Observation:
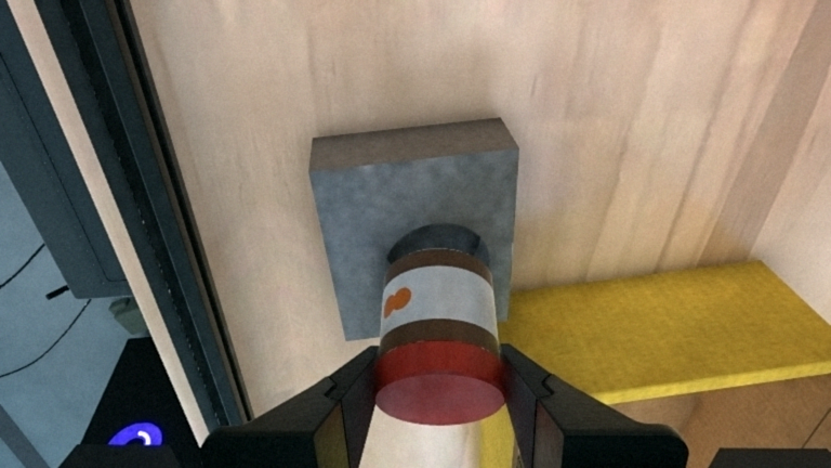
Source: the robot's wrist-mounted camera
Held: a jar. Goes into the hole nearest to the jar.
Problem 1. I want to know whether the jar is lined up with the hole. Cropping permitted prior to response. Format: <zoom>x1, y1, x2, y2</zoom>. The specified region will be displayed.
<zoom>330, 160, 590, 420</zoom>
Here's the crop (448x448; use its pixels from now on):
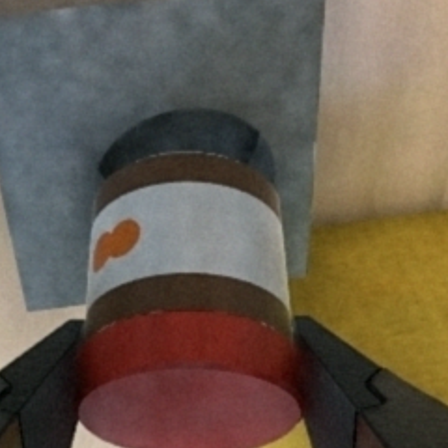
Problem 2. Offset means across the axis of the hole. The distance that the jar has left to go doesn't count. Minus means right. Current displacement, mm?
1.0 mm
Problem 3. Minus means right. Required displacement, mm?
-1.0 mm
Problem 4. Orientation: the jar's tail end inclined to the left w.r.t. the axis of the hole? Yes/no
yes
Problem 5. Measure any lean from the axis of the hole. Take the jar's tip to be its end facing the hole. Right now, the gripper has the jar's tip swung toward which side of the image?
Right
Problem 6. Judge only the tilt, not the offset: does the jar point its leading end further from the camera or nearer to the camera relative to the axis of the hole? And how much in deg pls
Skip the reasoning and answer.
nearer, 11°
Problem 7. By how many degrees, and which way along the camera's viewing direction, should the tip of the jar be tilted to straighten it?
11° away from the camera
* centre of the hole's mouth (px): [185, 182]
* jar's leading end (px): [186, 204]
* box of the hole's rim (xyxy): [95, 108, 275, 249]
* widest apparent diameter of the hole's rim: 182 px
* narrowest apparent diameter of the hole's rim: 138 px
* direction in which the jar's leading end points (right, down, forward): [0.02, -0.76, 0.65]
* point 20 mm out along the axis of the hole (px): [198, 239]
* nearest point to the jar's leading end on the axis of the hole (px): [190, 203]
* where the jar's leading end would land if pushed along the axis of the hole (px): [181, 183]
